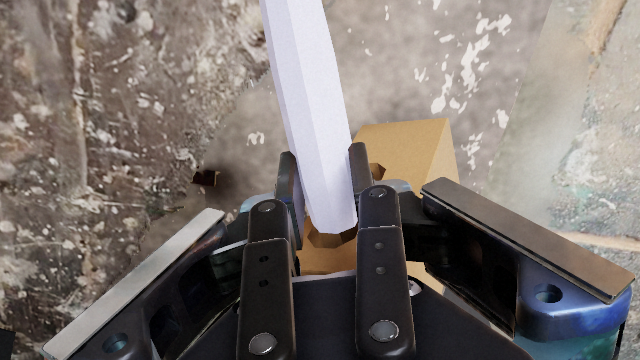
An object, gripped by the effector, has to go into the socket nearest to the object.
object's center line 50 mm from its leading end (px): (312, 107)
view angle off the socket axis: 54°
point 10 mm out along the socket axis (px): (327, 212)
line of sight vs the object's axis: 57°
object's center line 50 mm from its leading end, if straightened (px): (299, 112)
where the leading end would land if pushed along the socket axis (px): (343, 240)
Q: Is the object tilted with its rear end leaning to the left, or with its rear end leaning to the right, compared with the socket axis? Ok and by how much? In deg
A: right, 6°
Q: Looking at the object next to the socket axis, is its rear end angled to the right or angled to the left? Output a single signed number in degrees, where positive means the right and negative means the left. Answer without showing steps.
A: 6
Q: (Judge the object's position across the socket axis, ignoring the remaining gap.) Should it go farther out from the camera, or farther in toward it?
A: Farther out from the camera, 9.3 mm.
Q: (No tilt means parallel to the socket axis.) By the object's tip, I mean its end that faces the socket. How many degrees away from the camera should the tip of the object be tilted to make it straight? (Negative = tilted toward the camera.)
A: 2°
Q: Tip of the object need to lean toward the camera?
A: No
